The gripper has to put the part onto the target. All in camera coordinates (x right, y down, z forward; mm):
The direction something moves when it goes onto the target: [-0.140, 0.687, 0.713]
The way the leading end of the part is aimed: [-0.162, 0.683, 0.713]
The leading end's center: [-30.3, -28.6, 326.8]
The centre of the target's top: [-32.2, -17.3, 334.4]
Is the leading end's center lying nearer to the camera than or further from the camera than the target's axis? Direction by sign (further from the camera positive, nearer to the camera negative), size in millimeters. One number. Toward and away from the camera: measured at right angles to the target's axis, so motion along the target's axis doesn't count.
2.9
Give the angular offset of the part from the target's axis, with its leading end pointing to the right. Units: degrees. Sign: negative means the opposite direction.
-1
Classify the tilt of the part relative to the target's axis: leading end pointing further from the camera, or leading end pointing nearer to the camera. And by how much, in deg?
0°
